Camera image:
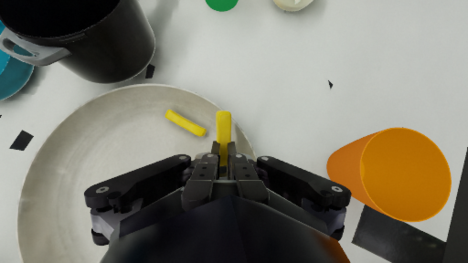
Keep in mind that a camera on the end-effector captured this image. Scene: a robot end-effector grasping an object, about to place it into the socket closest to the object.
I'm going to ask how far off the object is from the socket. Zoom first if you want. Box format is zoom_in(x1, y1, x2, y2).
zoom_in(180, 100, 280, 200)
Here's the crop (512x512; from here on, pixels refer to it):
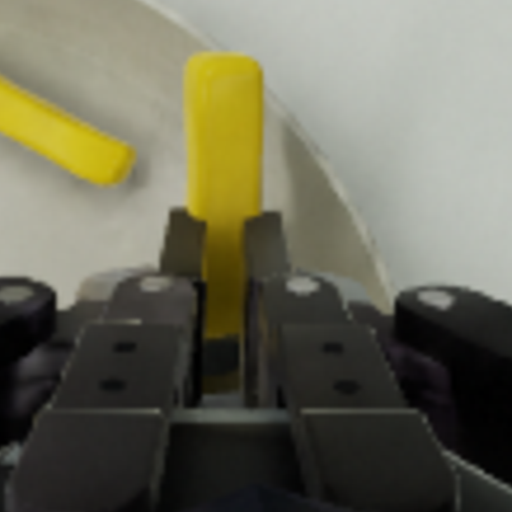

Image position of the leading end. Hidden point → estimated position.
(217, 329)

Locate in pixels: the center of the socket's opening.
(201, 358)

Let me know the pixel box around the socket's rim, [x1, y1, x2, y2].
[160, 340, 241, 378]

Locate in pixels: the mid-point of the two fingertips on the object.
(224, 259)

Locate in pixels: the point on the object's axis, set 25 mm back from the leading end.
(220, 207)

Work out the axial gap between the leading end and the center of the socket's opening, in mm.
1.6 mm

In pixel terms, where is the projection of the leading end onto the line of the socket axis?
(201, 350)

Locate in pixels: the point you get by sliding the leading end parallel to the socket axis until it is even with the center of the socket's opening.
(217, 336)

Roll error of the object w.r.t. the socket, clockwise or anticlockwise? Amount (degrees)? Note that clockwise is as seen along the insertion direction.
Can't tell exactly from this view: probably between 12° anticlockwise and 42° anticlockwise. A closer look or another angle would help.

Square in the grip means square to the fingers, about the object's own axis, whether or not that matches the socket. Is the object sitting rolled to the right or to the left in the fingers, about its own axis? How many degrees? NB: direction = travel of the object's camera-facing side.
Can't tell exactly from this view: probably between 6° left and 24° right. A closer look or another angle would help.

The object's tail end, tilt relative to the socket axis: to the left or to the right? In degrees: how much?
right, 6°

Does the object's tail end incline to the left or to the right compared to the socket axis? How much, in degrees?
right, 6°

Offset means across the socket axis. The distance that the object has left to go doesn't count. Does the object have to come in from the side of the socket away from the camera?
Yes

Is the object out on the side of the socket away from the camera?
Yes

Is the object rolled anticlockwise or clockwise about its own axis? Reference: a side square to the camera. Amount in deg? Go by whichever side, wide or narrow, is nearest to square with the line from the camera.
Can't tell exactly from this view: probably between 2° clockwise and 28° anticlockwise. I'd look again from closer, or from another side.

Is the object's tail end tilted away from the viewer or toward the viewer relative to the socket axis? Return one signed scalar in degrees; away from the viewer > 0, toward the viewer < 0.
0
